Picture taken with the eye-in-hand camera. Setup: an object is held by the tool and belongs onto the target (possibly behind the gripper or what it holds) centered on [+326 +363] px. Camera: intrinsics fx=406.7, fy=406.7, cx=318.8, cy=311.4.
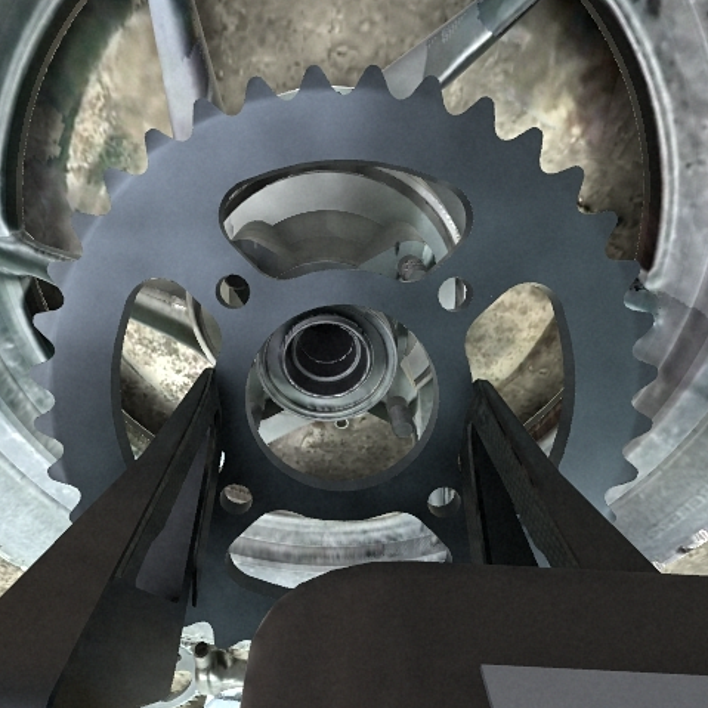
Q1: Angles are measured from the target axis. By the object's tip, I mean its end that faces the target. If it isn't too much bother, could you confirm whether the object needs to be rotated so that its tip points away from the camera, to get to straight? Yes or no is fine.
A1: No
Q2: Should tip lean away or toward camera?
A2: toward
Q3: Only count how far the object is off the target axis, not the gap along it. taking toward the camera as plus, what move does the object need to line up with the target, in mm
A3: -4 mm
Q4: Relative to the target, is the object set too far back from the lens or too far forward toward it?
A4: Too far forward toward the lens, 4 mm.
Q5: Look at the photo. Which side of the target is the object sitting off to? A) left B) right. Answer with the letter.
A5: B
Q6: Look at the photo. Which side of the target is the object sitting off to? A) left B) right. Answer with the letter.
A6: B
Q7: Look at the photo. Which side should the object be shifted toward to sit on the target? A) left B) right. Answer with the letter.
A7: A
